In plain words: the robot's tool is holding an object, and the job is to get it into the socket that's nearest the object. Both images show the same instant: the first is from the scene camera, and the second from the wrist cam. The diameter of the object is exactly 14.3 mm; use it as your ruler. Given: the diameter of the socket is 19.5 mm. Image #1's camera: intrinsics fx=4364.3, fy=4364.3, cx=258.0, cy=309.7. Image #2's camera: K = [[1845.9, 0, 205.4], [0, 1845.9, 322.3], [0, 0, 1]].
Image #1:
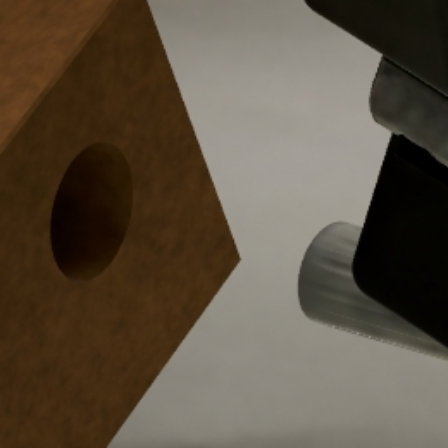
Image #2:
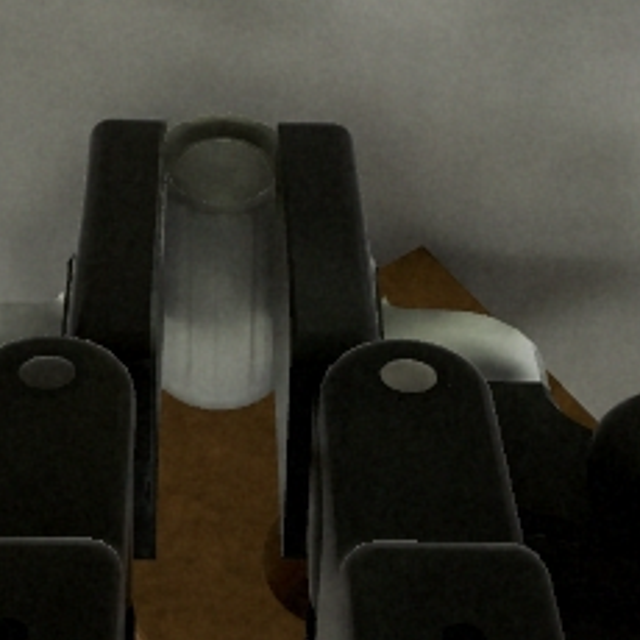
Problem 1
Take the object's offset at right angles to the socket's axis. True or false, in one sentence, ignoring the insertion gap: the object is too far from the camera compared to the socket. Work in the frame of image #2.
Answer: True, it is too far from the camera.
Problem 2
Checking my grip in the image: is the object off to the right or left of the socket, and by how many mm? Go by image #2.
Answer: Left, 11.1 mm
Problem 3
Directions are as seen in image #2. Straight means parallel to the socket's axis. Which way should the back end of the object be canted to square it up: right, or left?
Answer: It should be canted left.
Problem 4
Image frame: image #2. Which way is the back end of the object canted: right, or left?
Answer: It's canted right.
